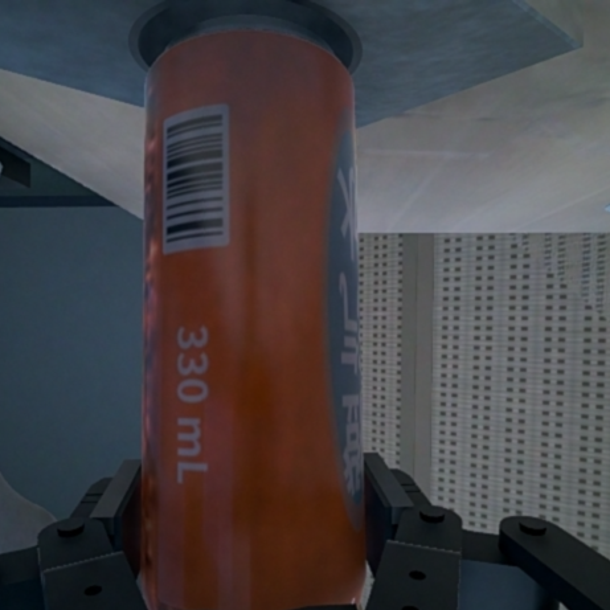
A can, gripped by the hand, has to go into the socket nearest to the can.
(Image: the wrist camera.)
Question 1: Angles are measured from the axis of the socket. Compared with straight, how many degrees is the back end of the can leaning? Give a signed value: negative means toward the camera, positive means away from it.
-7°
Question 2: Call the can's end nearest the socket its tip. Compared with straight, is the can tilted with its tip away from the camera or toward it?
It's tilted with its tip away from the camera.
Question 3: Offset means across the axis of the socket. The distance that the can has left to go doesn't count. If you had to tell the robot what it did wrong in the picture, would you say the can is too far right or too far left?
I'd say it's too far right.
